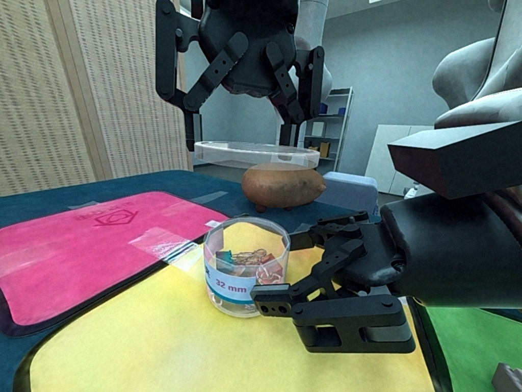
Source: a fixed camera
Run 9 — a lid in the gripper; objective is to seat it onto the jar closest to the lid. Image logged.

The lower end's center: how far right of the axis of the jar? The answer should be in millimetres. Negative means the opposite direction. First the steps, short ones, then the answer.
Lower end at (257, 158), jar at (247, 237)
Gap along the axis ≈ 88.8 mm
Pushed straight on, it lands at (253, 245)
Its miss has a component of 5.6 px right
Scale that way ≈ 0.93 px/mm
Offset = 5.6 / 0.93 = 6.0 mm
Answer: 6.0

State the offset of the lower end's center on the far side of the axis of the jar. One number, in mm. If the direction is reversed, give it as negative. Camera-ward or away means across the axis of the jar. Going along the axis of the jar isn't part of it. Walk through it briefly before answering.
Lower end at (257, 158), jar at (247, 237)
Gap along the axis ≈ 88.8 mm
Pushed straight on, it lands at (253, 245)
Its miss has a component of 8.3 px closer to the camera
Scale that way ≈ 0.56 px/mm
Offset = 8.3 / 0.56 = 14.8 mm
Answer: -14.8

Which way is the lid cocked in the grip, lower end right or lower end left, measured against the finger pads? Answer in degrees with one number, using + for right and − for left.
0
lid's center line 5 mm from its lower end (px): (257, 152)
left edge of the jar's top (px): (206, 235)
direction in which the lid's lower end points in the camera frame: [-0.07, 0.94, 0.34]
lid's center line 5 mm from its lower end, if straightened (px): (257, 152)
